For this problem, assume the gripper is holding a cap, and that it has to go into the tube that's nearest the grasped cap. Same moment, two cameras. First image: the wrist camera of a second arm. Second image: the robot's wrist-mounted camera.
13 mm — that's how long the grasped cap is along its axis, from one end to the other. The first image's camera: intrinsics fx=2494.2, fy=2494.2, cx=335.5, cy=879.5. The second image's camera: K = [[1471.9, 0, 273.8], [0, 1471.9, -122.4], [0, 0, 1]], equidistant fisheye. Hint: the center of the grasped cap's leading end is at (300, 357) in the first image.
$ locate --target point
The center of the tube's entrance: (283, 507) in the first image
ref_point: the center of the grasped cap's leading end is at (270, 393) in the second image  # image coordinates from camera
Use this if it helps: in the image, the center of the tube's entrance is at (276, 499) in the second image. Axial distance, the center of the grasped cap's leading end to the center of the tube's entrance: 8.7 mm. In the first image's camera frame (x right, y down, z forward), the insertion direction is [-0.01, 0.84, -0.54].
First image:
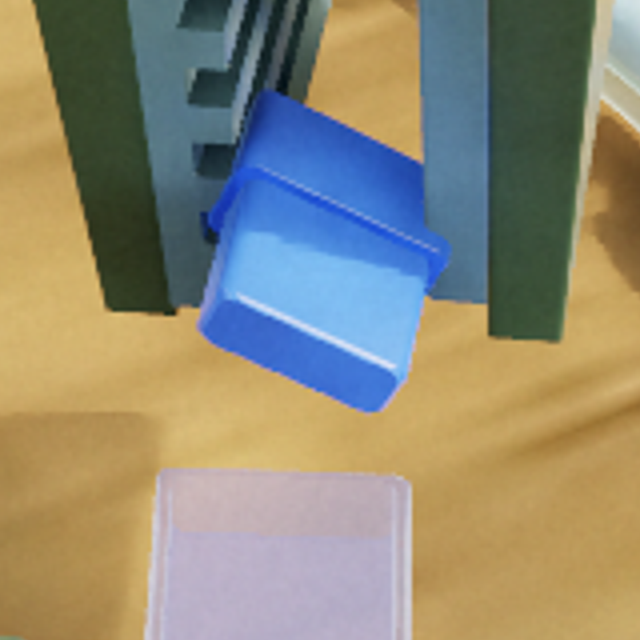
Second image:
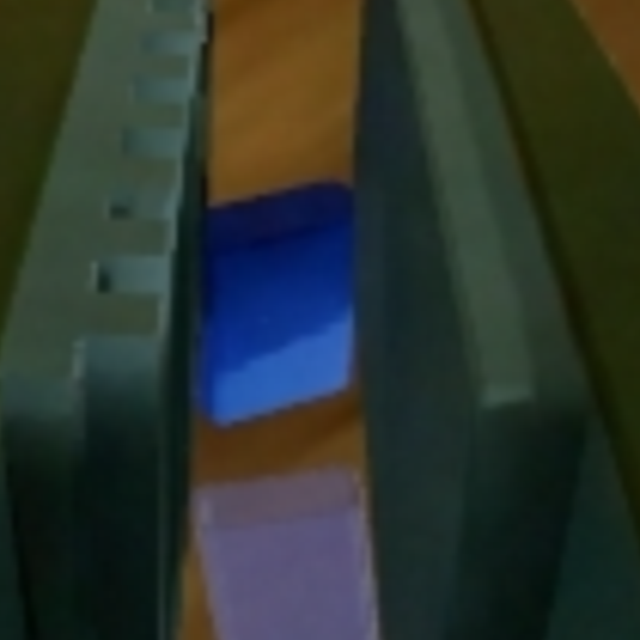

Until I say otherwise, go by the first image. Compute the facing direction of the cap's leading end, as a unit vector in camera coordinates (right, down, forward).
[-0.16, 0.83, -0.54]
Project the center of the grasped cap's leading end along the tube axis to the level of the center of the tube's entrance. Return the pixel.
(296, 507)
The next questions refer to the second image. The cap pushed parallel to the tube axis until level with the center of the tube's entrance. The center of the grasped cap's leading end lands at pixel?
(286, 498)
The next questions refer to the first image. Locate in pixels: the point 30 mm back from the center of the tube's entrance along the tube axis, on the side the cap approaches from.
(298, 40)
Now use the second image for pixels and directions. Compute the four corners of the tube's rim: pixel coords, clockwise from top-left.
(200, 490), (347, 469), (356, 507), (203, 529)
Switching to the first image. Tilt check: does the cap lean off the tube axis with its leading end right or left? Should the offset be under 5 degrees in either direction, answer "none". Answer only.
Left
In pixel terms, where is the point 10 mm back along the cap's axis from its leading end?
(336, 203)
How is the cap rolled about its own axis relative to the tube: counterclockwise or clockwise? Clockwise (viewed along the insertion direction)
Counterclockwise
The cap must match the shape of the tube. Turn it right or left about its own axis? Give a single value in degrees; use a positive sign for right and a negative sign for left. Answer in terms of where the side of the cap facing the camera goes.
-23
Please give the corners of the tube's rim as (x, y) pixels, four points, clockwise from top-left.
(170, 473), (398, 481), (392, 540), (171, 532)
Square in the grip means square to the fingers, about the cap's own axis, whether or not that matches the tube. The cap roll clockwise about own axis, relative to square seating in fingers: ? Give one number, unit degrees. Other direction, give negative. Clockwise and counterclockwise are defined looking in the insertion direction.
-28
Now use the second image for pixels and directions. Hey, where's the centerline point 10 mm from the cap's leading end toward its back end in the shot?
(275, 252)
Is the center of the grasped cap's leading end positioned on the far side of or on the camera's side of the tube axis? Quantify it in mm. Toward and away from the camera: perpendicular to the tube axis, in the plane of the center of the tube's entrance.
0.1 mm to the camera's side
